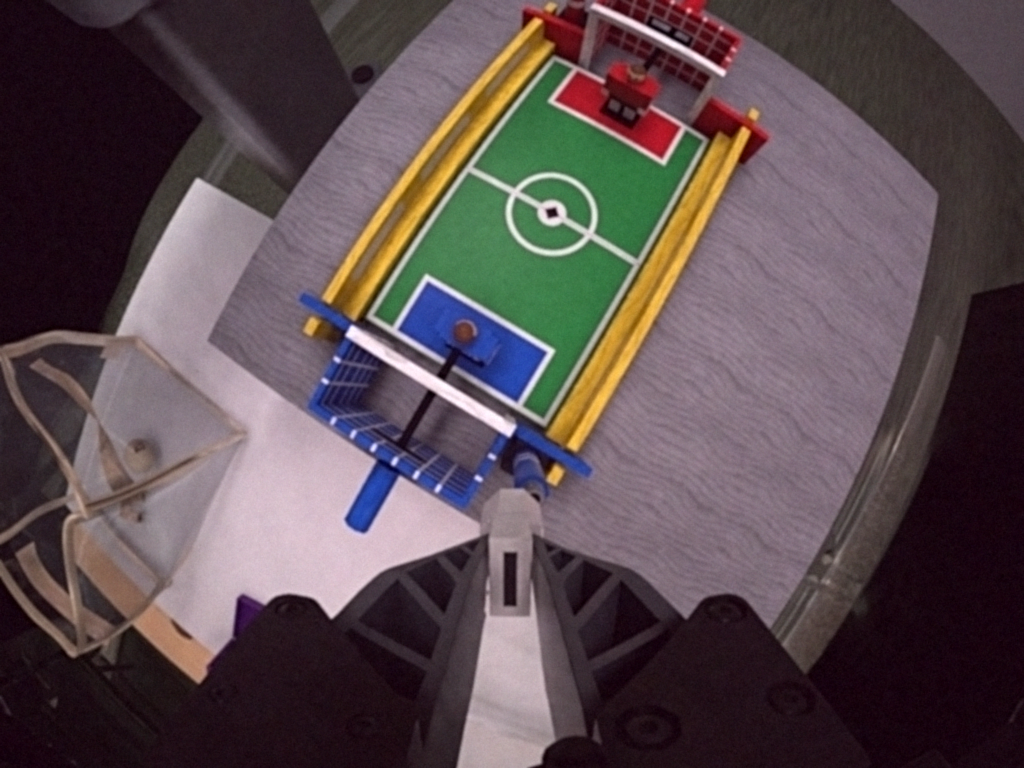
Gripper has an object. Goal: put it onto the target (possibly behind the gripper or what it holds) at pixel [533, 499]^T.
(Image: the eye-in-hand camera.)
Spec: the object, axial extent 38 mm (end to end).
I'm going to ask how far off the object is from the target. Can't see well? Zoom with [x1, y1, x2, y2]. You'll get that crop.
[440, 460, 560, 580]
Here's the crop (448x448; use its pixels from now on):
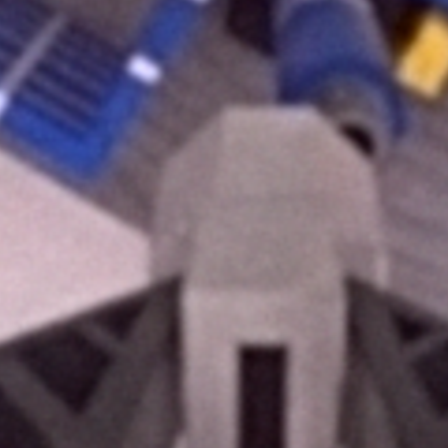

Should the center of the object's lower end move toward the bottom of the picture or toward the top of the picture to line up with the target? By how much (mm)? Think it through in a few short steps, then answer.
Leading end at [268, 203], target at [350, 148]
Gap along the axis ≈ 19.1 mm
Pushed straight on, it lands at [267, 149]
Its miss has a component of 0.8 px toward the bottom of the picture
Scale that way ≈ 10.92 px/mm
Offset = 0.8 / 10.92 = 0.1 mm
Answer: 0.1 mm up

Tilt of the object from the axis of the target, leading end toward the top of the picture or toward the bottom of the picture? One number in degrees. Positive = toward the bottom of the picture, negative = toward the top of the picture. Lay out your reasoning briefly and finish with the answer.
Leading end at [268, 203]
30 mm back along its center line: [263, 384]
If it were straight, that would be at [269, 325]
The difference has a component of 60.6 px toward the bottom of the picture
At about 15.07 px/mm, that's 60.6 / 15.07 = 4.0 mm
Its rear end leans asin(4.0 / 30) = 8° that way, so its leading end points toward the top of the picture
Answer: -8

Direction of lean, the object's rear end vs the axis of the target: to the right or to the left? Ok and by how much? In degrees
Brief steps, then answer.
Leading end at [268, 203]
30 mm back along its center line: [263, 384]
If it were straight, that would be at [269, 325]
The difference has a component of 5.3 px to the left
At about 16.36 px/mm, that's 5.3 / 16.36 = 0.3 mm
Its rear end leans asin(0.3 / 30) = 1° that way, so its leading end points to the right
Answer: 1° left

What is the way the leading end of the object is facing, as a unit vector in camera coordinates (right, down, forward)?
[0.01, -0.11, 0.99]
